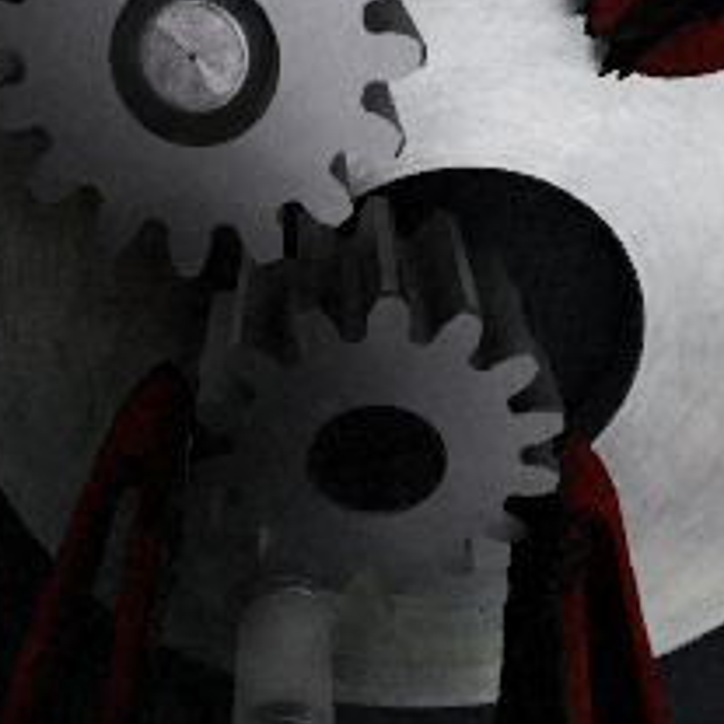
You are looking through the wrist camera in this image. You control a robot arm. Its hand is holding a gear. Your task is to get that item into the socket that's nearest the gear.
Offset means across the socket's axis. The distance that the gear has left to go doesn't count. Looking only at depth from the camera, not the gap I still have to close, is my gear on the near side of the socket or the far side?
It's on the near side.
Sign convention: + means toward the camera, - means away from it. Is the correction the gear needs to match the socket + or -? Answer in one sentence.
The correction is -.
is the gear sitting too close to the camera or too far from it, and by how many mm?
too close to the camera, 5.5 mm
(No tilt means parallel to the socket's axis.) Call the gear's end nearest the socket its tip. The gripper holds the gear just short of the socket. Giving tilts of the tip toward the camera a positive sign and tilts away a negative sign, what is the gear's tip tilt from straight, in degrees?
+3.1°
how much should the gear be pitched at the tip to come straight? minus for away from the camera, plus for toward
-3.1°
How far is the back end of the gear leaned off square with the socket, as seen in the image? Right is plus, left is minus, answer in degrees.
-2.1°
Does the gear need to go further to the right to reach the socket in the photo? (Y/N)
Y
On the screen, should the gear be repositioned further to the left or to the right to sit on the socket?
It should be repositioned further to the right.
